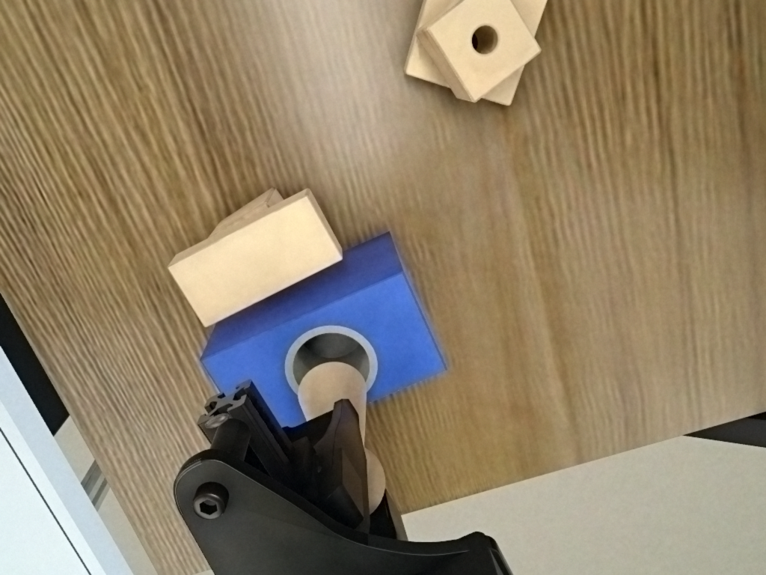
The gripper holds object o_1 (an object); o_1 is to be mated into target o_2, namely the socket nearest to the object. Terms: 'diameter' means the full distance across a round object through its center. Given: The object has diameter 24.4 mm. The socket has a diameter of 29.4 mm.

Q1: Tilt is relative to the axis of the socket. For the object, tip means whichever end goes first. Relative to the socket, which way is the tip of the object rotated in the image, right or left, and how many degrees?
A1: Left, 5 degrees

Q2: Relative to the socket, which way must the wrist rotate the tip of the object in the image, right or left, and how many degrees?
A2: Right, 5 degrees

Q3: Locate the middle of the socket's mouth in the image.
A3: [331, 367]

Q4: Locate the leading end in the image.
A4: [332, 392]

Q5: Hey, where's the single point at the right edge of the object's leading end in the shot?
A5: [366, 390]

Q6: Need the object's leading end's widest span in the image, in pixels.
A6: 69

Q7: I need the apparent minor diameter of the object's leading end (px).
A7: 60

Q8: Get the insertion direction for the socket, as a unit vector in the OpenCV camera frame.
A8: [-0.08, -0.35, 0.93]

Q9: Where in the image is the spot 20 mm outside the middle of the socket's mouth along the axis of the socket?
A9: [331, 395]

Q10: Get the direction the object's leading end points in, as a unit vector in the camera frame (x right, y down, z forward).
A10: [-0.17, -0.33, 0.93]

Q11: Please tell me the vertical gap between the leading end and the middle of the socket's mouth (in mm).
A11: 17.4

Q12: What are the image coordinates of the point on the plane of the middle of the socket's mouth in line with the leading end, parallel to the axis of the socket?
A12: [332, 368]

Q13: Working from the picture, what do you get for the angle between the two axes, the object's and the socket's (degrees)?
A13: 5
